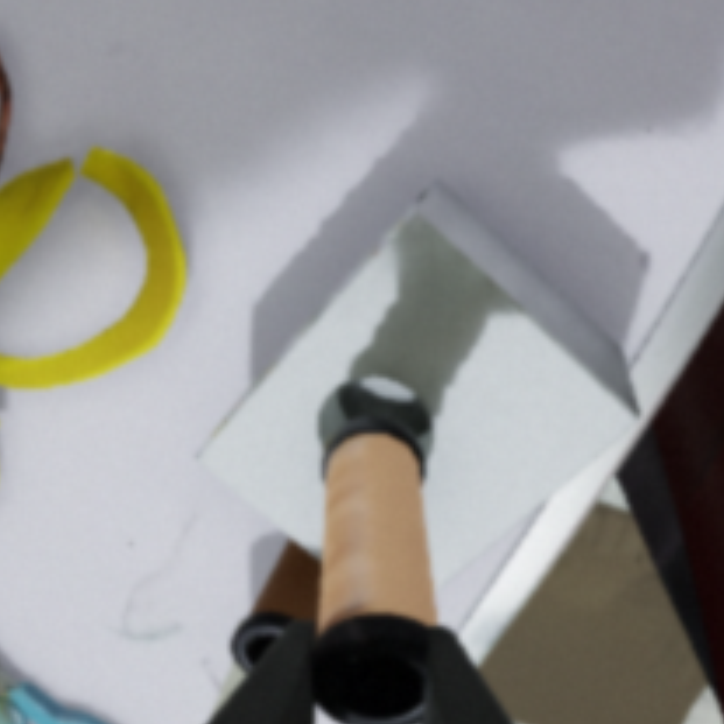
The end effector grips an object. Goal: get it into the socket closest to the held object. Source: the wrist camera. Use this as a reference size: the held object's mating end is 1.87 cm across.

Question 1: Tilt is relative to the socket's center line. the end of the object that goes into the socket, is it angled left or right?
left

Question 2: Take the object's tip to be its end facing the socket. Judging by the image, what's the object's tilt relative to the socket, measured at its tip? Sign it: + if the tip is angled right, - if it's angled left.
-9.5°

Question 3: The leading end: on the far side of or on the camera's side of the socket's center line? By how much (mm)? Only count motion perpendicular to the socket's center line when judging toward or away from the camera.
Camera's side, 1 mm

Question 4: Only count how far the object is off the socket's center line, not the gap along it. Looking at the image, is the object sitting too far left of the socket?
No

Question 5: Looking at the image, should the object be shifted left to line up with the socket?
Yes

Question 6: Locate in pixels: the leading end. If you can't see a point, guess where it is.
(373, 459)

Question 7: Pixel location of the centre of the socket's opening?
(375, 432)

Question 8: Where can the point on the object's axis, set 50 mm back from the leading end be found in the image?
(368, 650)

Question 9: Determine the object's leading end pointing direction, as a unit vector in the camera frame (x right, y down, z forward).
[-0.03, -0.39, 0.92]

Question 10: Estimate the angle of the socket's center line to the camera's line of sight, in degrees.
28.6°

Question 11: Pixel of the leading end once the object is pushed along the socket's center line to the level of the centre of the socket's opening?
(383, 431)

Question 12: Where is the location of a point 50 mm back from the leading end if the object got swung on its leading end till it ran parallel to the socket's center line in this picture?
(306, 638)
